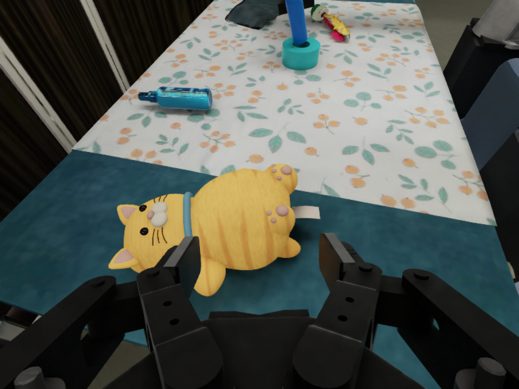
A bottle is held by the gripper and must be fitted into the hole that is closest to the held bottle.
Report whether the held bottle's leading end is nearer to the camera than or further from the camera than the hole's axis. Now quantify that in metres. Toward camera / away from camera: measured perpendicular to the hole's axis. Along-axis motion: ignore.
Unclear from this view: somewhere between 0.0020 m nearer and 0.0210 m further. A closer look or another angle would help.
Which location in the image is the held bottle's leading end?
(300, 40)
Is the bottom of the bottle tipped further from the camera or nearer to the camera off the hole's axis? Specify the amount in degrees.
Further, 10 degrees
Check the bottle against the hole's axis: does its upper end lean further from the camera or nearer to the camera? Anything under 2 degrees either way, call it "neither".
Nearer
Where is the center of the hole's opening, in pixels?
(301, 43)
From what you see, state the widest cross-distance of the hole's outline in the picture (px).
17 px
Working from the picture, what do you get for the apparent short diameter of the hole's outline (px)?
8 px
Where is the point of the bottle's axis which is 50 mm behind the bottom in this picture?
(296, 18)
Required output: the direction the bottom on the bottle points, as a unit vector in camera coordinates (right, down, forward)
[0.28, 0.49, 0.82]
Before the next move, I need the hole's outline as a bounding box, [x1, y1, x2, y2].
[292, 40, 310, 47]
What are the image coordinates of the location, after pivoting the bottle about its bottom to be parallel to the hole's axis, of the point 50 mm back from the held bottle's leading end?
(302, 16)
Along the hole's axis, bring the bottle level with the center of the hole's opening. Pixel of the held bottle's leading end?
(300, 43)
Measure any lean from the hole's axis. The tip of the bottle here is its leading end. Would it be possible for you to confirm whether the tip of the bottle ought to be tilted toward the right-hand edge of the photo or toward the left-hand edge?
It ought to be tilted toward the left-hand edge.
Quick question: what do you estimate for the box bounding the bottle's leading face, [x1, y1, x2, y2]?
[293, 35, 307, 44]
